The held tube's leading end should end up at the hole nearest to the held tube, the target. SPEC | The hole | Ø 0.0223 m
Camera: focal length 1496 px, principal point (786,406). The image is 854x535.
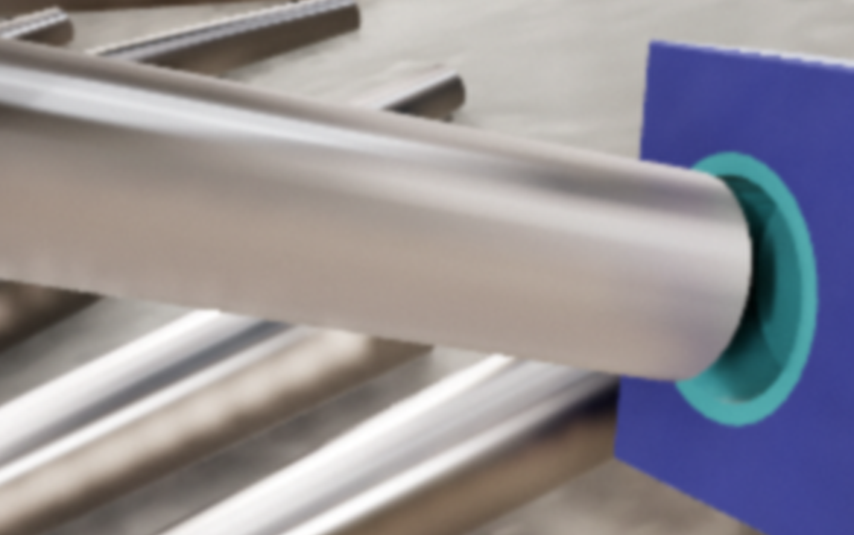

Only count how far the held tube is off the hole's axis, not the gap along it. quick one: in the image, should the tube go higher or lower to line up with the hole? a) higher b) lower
b

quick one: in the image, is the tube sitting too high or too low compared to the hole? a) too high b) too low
a

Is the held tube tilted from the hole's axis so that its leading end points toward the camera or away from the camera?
away

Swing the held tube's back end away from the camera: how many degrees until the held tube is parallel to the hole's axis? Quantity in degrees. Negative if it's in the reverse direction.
3

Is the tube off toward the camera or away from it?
away

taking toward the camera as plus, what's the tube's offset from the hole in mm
-3 mm

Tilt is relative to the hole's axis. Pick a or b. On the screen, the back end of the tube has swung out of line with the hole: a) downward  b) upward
b

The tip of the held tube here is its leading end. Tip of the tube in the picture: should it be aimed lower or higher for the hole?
higher

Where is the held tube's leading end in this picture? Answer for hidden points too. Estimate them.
(683,277)

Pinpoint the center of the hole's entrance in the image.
(727,290)

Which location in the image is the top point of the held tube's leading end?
(692,172)

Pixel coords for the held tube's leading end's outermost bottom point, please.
(674,382)

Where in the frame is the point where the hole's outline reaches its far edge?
(660,291)

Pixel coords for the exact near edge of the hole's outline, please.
(802,288)

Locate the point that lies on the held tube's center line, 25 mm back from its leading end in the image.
(460,238)

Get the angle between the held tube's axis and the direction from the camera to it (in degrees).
52

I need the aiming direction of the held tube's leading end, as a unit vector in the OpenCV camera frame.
[0.73, 0.08, 0.68]

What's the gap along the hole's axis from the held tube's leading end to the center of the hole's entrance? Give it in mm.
3 mm

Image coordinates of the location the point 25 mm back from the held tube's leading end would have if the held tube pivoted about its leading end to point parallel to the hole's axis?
(453,283)

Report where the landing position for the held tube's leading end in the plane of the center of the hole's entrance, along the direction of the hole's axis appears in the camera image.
(705,276)

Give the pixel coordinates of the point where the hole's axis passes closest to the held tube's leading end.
(705,290)
